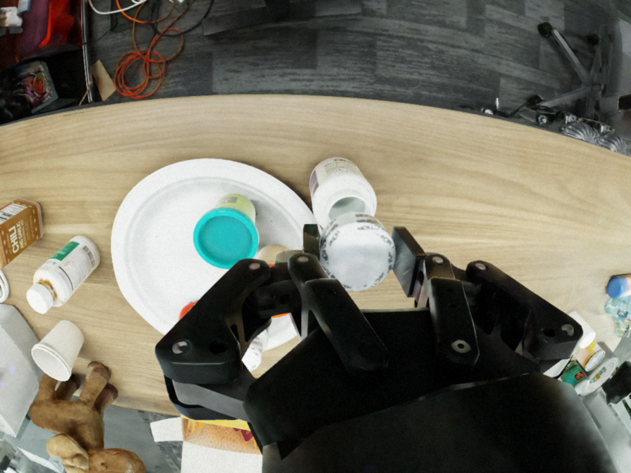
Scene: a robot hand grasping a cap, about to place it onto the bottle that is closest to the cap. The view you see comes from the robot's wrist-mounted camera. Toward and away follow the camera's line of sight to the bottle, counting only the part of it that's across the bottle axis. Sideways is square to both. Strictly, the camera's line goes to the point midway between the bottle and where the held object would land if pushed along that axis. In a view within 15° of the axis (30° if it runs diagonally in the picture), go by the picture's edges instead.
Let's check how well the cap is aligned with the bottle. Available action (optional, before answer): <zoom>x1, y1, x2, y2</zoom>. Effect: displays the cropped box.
<zoom>290, 170, 420, 300</zoom>
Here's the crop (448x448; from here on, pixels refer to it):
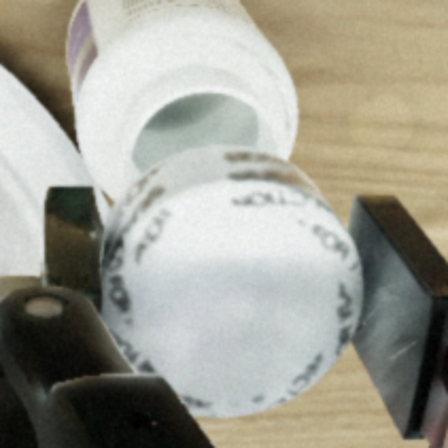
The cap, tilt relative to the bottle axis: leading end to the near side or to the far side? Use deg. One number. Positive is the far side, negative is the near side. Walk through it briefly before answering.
Leading end at (215, 254)
10 mm back along its center line: (226, 283)
If it were straight, that would be at (226, 285)
The difference has a component of 1.6 px to the near side
At about 5.76 px/mm, that's 1.6 / 5.76 = 0.3 mm
Its rear end leans asin(0.3 / 10) = 2° that way, so its leading end points to the far side
=> 2
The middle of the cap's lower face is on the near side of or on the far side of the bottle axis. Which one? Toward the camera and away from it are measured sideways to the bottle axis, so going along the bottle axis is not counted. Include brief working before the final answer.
Leading end at (215, 254), bottle at (204, 163)
Gap along the axis ≈ 37.8 mm
Pushed straight on, it lands at (183, 162)
Its miss has a component of 8.5 px to the near side
Scale that way ≈ 4.86 px/mm
Offset = 8.5 / 4.86 = 1.7 mm
=> near side
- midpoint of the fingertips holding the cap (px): (218, 241)
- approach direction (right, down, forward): [-0.06, -0.44, 0.90]
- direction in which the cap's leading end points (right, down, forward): [-0.05, -0.41, 0.91]
